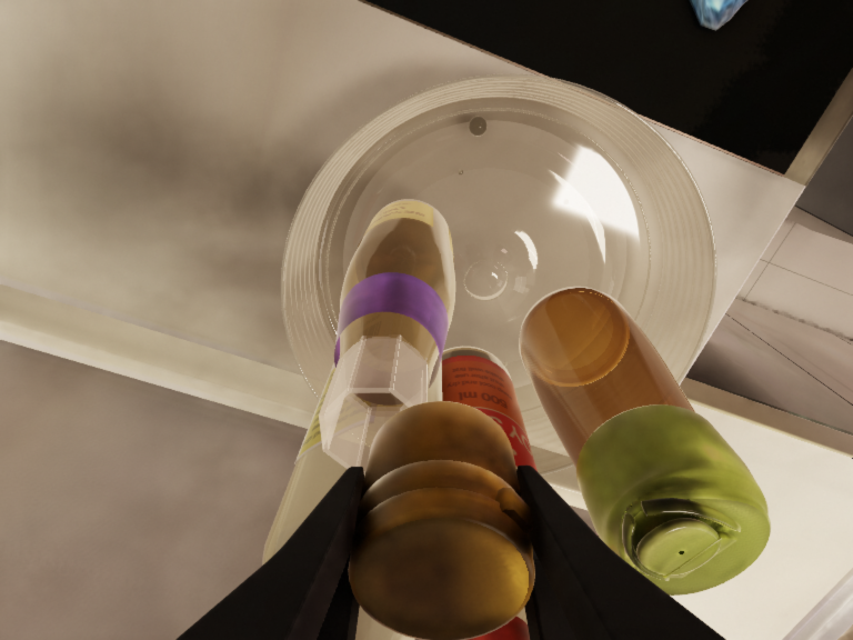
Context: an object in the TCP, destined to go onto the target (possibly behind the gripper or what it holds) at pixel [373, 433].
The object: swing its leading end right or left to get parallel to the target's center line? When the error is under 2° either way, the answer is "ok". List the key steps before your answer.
Leading end at [441, 459]
30 mm back along its center line: [441, 568]
If it were straight, that would be at [442, 567]
The difference has a component of 1.6 px left
At about 5.47 px/mm, that's 1.6 / 5.47 = 0.3 mm
Its tail end leans asin(0.3 / 30) = 1° that way, so its leading end points right
Final answer: ok
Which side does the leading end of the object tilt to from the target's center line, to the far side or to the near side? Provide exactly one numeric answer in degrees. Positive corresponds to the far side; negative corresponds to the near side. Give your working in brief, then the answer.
Leading end at [441, 459]
30 mm back along its center line: [441, 568]
If it were straight, that would be at [442, 567]
The difference has a component of 1.0 px to the far side
At about 3.95 px/mm, that's 1.0 / 3.95 = 0.3 mm
Its tail end leans asin(0.3 / 30) = 1° that way, so its leading end points to the near side
Final answer: -1
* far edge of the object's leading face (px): [434, 513]
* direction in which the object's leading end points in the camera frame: [0.03, -0.41, 0.91]
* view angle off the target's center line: 37°
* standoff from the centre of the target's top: 7.9 mm
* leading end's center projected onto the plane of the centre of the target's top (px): [440, 439]
